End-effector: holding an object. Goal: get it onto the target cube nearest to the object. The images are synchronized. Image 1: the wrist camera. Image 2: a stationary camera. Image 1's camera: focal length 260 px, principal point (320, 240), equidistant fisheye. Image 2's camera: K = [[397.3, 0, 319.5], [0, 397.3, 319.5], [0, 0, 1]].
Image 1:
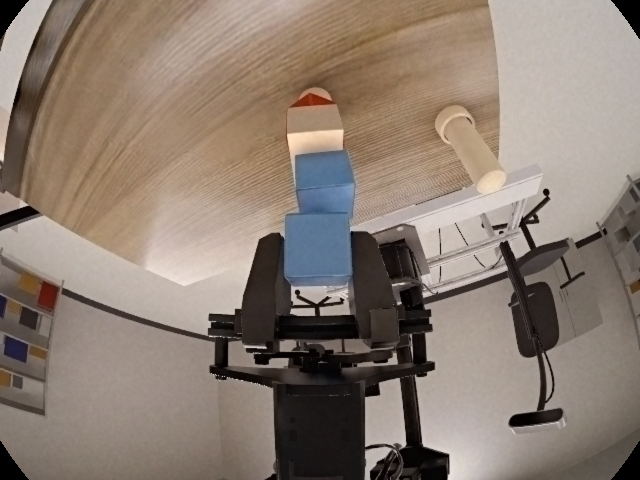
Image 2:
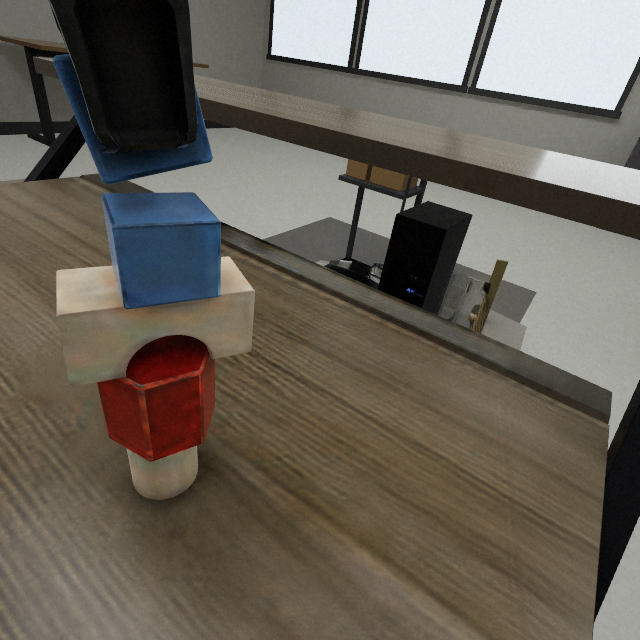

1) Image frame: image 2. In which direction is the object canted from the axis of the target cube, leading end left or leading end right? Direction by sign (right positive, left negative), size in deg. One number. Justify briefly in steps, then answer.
Leading end at (153, 164)
10 mm back along its center line: (142, 128)
If it were straight, that would be at (150, 128)
The difference has a component of 8.9 px left
At about 3.74 px/mm, that's 8.9 / 3.74 = 2.4 mm
Its rear end leans asin(2.4 / 10) = 14° that way, so its leading end points right
Final answer: 14
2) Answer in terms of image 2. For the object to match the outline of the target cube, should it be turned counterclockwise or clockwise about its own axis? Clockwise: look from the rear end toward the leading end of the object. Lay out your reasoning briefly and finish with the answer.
Across its leading end, its midline runs from (100, 175) to (203, 153)
Matched to the target cube, that would run from (100, 175) to (202, 153)
So it's rolled about 2° clockwise
Final answer: counterclockwise
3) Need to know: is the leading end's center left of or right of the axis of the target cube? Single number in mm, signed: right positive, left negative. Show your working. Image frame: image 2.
Leading end at (153, 164), target cube at (159, 206)
Gap along the axis ≈ 11.2 mm
Pushed straight on, it lands at (156, 200)
Its miss has a component of 2.2 px left
Scale that way ≈ 3.41 px/mm
Offset = 2.2 / 3.41 = 0.6 mm
Final answer: -0.6
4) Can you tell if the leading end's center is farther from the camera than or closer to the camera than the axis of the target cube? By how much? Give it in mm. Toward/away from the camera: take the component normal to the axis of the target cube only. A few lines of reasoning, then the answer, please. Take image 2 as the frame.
Image 2: leading end at (153, 164), target cube at (159, 206)
Image 1: leading end at (317, 224), target cube at (326, 205)
Let g be the gap along the axis, d the offset away from image 2's camera, and s the offset to the right in image 2
s ≈ -0.6 mm
In image 2 it looks 12.4 mm out along the axis: 0.95 g + 0.32 d = 12.4
In image 1 it looks -5.7 mm across the axis (right is positive): -0.98 d + 0.21 s = -5.7
Solving: g = 11.1 mm, d = 5.7 mm
Final answer: 5.7 mm farther
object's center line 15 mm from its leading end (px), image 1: (317, 253)
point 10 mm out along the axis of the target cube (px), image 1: (328, 221)
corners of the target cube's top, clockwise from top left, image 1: (294, 189), (356, 183), (353, 219), (301, 224)
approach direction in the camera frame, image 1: [-0.08, -0.85, 0.52]
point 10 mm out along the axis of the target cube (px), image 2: (156, 173)
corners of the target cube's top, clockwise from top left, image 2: (100, 192), (196, 191), (222, 221), (111, 226)
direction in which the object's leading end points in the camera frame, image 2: [0.10, 0.81, 0.58]
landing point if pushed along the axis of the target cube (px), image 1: (315, 206)
